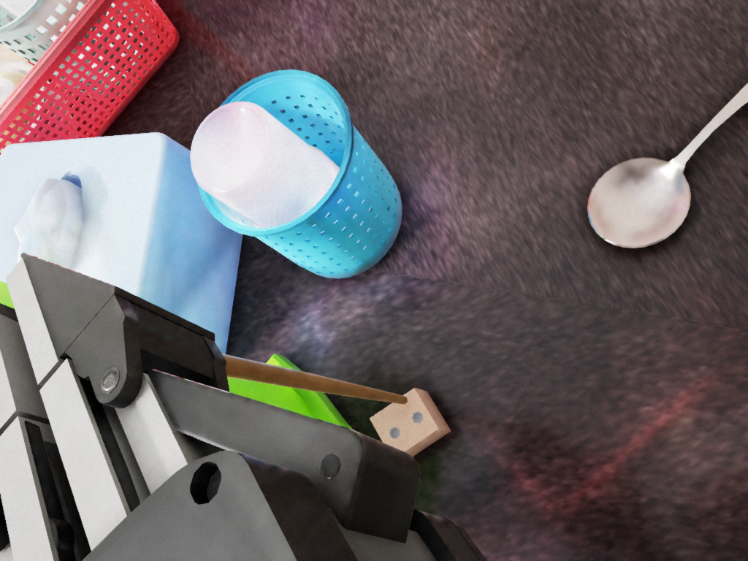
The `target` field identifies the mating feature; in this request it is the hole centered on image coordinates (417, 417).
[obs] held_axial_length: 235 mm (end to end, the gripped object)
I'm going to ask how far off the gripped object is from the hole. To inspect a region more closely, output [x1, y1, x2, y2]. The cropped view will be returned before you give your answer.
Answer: [350, 360, 450, 460]
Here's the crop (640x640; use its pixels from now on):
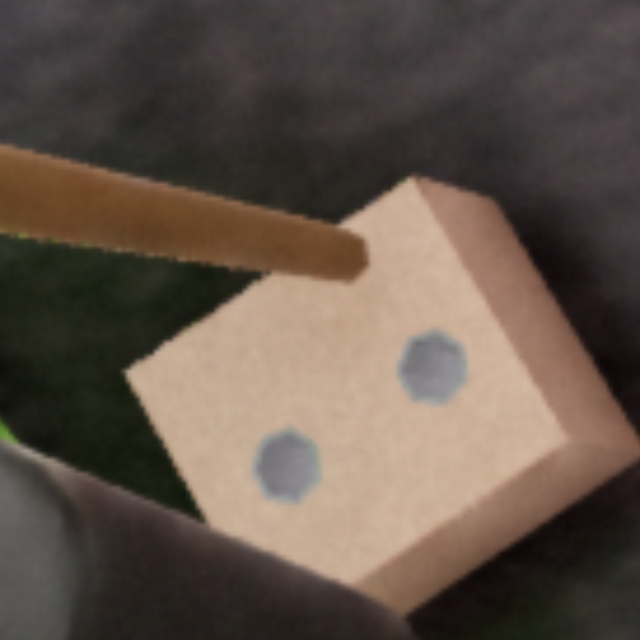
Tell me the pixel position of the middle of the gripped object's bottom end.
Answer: x=343, y=256
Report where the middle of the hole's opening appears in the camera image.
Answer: x=432, y=367
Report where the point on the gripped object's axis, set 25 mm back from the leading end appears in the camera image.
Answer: x=233, y=235
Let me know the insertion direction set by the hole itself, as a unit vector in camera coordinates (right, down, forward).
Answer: [0.36, 0.23, 0.90]
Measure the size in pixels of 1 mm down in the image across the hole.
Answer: 11.9
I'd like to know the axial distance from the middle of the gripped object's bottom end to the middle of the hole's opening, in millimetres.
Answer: 25
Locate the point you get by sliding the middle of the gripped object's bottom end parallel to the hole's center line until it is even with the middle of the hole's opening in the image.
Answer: x=439, y=280
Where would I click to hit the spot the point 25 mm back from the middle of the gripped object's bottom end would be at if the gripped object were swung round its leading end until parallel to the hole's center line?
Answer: x=235, y=229
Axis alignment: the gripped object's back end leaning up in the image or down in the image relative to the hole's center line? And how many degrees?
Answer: 1° down
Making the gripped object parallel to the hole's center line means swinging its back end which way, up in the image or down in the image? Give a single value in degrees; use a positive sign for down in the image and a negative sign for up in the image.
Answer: -1
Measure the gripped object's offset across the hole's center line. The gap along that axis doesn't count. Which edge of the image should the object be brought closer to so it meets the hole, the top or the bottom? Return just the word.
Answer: bottom
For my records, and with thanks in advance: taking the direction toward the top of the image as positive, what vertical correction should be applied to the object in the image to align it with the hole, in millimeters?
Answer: -7 mm
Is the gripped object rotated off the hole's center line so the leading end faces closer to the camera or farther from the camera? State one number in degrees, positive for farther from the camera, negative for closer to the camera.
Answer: 0
